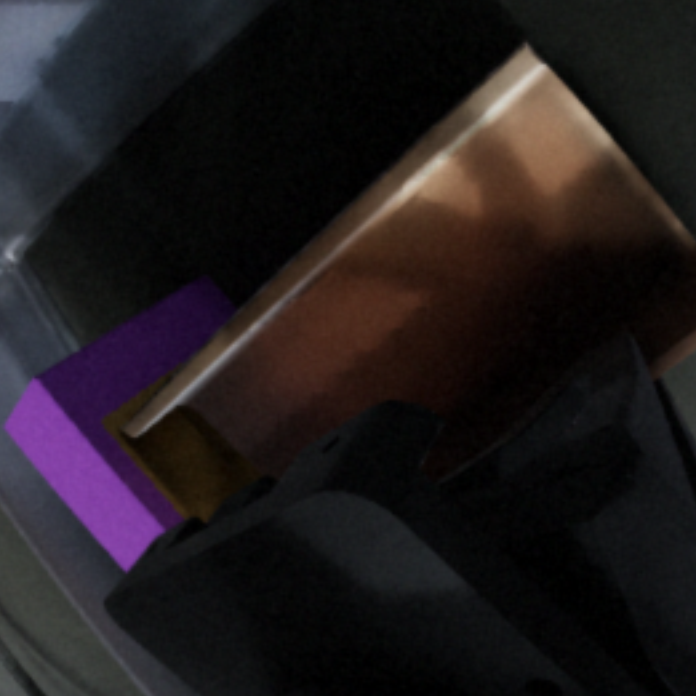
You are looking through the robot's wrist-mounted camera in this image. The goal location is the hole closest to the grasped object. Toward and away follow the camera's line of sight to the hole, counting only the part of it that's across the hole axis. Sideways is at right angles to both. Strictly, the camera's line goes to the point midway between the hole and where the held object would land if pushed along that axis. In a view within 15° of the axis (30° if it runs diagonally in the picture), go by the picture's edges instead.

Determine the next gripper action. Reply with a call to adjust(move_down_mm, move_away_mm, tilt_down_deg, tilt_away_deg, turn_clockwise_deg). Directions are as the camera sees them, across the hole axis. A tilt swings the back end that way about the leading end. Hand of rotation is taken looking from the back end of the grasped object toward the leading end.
adjust(0.3, 5.2, 0, -12, 8)
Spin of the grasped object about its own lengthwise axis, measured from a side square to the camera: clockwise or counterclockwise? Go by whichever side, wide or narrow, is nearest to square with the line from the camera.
counterclockwise
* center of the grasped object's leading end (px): [239, 488]
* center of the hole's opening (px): [233, 494]
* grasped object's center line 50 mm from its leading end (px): [372, 383]
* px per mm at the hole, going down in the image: 3.6
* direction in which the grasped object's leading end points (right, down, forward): [-0.68, 0.59, 0.43]
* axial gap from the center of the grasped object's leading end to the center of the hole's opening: 1.01 cm
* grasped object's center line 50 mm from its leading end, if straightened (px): [352, 400]
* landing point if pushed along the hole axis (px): [221, 502]
